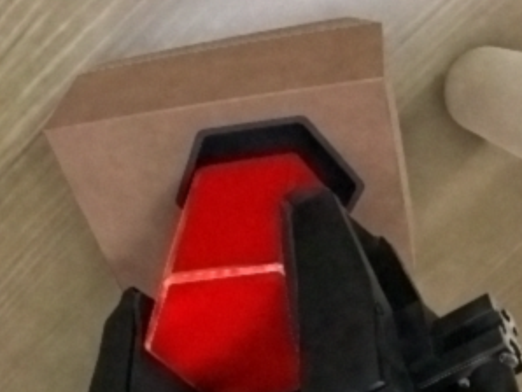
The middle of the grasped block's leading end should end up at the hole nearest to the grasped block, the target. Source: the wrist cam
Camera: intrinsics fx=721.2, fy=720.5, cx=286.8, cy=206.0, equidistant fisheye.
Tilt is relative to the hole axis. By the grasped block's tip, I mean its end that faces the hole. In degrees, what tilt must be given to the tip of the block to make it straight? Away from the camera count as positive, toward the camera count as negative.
-5°
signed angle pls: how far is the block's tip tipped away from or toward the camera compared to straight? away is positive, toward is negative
+5°
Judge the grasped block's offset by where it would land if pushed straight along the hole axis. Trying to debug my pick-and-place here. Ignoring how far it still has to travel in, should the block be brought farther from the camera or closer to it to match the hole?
Closer
